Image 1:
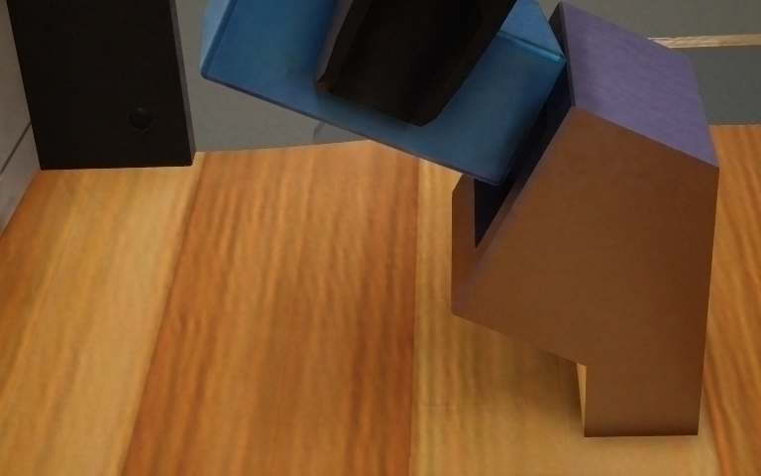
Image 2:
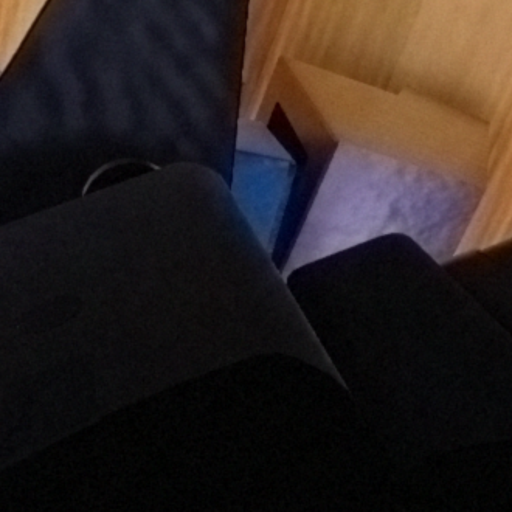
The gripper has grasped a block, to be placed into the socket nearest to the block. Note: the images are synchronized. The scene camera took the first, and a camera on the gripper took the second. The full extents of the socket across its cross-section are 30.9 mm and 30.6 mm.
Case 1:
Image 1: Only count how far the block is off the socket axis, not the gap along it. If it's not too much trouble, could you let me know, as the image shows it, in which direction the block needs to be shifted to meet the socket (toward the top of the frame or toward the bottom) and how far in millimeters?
Toward the bottom of the frame, 10.7 mm
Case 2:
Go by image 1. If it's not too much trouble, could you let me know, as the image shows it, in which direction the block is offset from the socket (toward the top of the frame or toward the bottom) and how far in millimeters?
Toward the top of the frame, 10.7 mm
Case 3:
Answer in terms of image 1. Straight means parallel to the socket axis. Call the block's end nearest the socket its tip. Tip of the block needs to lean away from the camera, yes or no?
No
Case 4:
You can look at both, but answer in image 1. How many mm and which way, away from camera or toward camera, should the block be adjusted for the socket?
4.2 mm away from the camera.
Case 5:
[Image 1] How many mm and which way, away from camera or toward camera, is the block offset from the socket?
4.2 mm toward the camera.
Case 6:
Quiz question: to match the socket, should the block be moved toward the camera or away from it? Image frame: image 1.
Away from it
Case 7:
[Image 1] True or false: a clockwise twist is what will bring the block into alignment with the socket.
True
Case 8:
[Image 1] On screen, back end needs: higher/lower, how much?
Higher, 2°
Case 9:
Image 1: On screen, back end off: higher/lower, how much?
Lower, 2°
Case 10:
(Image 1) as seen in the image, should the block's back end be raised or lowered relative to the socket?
it should be raised.
